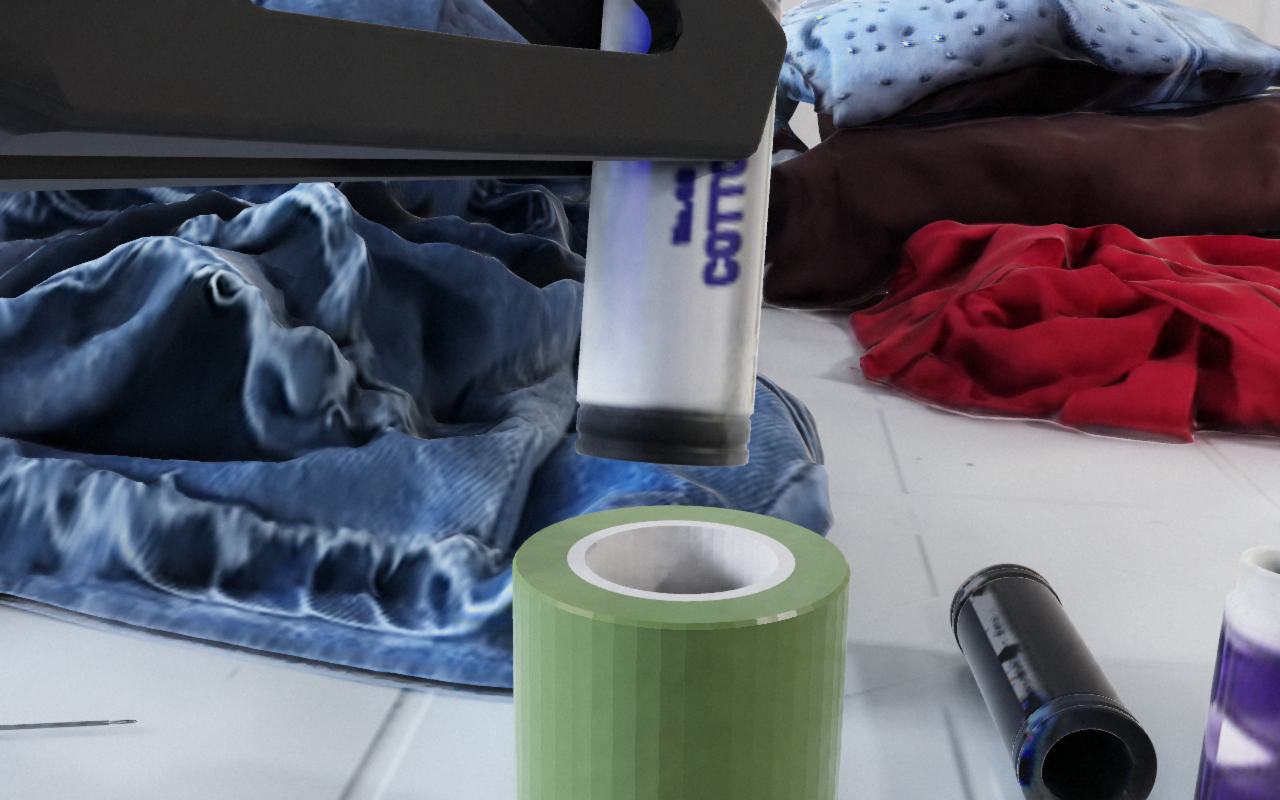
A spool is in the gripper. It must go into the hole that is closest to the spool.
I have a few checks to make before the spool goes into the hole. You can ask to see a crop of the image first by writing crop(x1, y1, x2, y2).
crop(260, 90, 950, 780)
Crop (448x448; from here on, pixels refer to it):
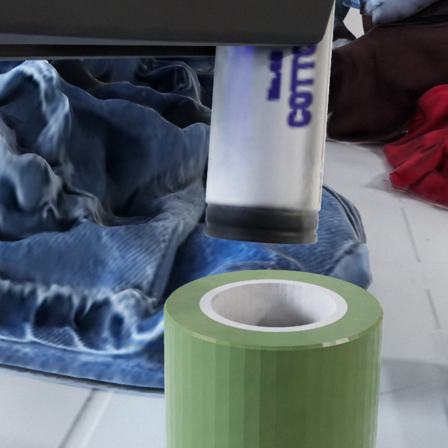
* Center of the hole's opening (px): x=273, y=303
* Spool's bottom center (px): x=260, y=239
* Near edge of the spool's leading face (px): x=260, y=242
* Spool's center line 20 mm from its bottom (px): x=268, y=124
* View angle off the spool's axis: 86 degrees
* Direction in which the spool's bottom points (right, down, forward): [-0.07, 1.00, 0.02]
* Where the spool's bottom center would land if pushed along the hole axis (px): x=259, y=308
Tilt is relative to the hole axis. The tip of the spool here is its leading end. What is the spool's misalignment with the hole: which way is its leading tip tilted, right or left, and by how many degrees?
Left, 3 degrees
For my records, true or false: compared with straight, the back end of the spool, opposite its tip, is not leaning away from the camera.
False
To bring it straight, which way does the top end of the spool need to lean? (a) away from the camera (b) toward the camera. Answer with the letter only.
b
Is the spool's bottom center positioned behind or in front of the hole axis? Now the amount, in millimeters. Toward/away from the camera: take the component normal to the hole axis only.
2.8 mm in front
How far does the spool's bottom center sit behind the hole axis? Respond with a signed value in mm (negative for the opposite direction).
-2.8
